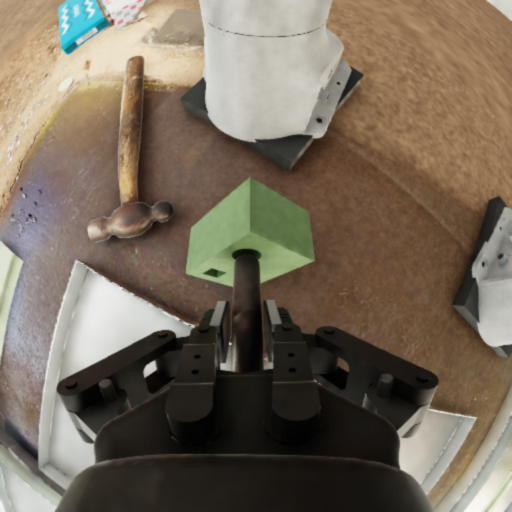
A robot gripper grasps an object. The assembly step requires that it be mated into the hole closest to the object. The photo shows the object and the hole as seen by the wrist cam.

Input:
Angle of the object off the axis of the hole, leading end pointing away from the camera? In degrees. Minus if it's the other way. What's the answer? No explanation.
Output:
12
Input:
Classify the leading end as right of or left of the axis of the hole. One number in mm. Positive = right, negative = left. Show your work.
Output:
Leading end at (246, 260), hole at (246, 255)
Gap along the axis ≈ 2.5 mm
Pushed straight in, it lands at (246, 257)
Its miss has a component of 0.3 px right
Scale that way ≈ 1.41 px/mm
Offset = 0.3 / 1.41 = 0.2 mm
Answer: 0.2
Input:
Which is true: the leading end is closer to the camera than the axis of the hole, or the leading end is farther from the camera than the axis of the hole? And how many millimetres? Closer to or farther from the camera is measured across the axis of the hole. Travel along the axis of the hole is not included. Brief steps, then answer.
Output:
Leading end at (246, 260), hole at (246, 255)
Gap along the axis ≈ 2.5 mm
Pushed straight in, it lands at (246, 257)
Its miss has a component of 2.1 px farther from the camera
Scale that way ≈ 0.63 px/mm
Offset = 2.1 / 0.63 = 3.3 mm
Answer: farther, 3.3 mm
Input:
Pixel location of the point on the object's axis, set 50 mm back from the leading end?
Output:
(246, 326)
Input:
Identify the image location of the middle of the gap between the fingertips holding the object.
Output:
(246, 320)
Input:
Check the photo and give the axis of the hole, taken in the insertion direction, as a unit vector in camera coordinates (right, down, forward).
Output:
[-0.01, -0.90, 0.44]
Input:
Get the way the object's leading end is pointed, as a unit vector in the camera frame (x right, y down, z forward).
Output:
[-0.02, -0.79, 0.62]
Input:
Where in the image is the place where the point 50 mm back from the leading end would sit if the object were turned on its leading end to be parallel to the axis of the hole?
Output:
(246, 331)
